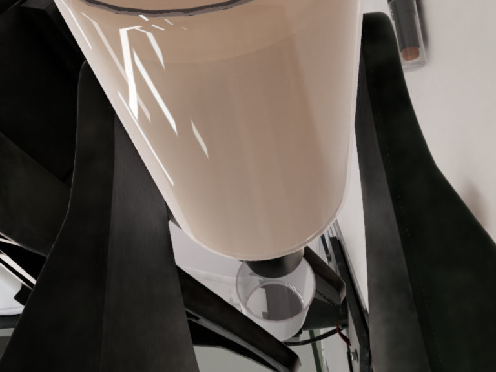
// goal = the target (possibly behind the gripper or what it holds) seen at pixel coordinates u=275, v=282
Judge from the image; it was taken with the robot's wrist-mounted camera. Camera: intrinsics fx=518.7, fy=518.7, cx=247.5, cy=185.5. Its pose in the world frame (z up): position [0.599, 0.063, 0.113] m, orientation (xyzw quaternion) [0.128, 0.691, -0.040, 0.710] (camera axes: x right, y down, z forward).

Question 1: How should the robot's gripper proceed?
Swing the held piece's rear end 6 deg right, pivoting on its leading end. Move the held piece 4.6 mm to the near side. Then slide it straight in.
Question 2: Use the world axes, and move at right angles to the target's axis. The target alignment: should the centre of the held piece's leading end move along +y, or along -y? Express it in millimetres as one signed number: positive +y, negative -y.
4.5
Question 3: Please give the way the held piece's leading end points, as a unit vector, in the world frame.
[0.95, 0.30, -0.05]
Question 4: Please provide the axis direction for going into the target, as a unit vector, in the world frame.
[0.95, 0.29, 0.05]
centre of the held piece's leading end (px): [273, 251]
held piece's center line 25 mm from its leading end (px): [264, 208]
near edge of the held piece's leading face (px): [272, 280]
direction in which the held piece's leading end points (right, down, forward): [0.13, 0.50, 0.86]
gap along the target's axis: 11.2 mm
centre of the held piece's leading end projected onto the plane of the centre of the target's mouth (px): [273, 267]
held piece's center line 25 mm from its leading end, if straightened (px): [275, 207]
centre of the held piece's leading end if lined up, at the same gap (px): [276, 267]
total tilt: 6 deg
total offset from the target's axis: 4.7 mm
